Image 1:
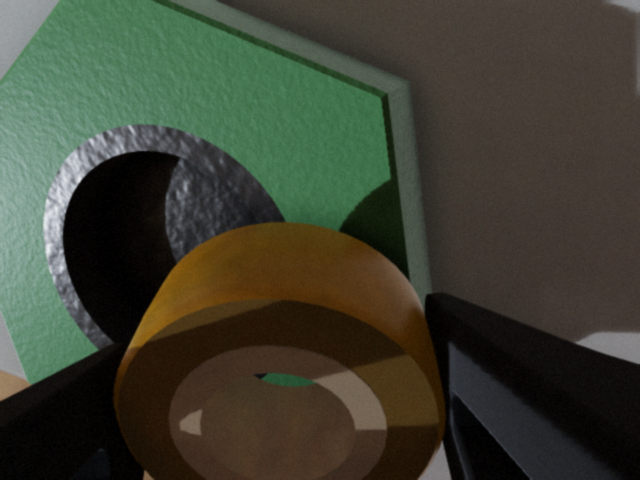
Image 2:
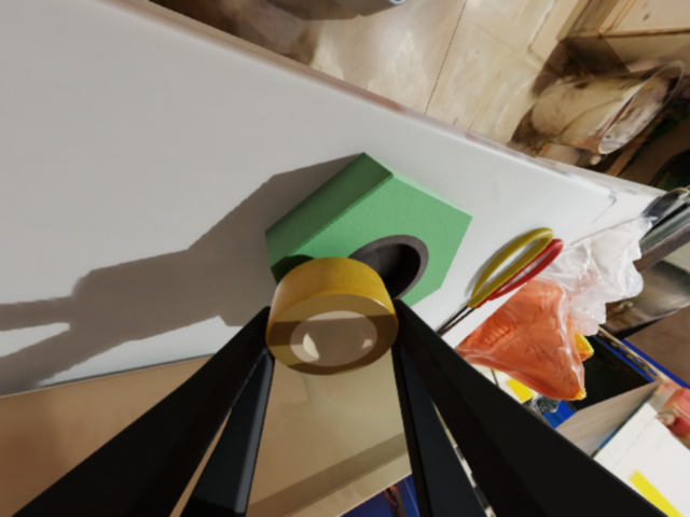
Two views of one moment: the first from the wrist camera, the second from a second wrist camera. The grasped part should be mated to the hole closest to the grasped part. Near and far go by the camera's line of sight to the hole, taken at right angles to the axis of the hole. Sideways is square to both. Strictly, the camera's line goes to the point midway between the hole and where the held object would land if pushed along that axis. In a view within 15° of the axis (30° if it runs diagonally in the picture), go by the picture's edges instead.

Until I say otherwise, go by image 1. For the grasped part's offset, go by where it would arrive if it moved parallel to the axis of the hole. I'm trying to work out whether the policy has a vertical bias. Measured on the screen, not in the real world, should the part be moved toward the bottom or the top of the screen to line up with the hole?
Top
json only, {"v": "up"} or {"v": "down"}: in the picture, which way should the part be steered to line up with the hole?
{"v": "up"}
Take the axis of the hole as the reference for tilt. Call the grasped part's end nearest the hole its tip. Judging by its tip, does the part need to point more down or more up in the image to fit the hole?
down
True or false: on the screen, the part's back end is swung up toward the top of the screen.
False
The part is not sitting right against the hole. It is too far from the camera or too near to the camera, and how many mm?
Too near to the camera, by 15.6 mm.
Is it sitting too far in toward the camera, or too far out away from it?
Too far in toward the camera
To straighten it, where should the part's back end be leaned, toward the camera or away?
It should be leaned away from the camera.
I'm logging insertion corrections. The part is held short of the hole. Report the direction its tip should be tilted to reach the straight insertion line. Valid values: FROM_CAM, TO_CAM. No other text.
TO_CAM
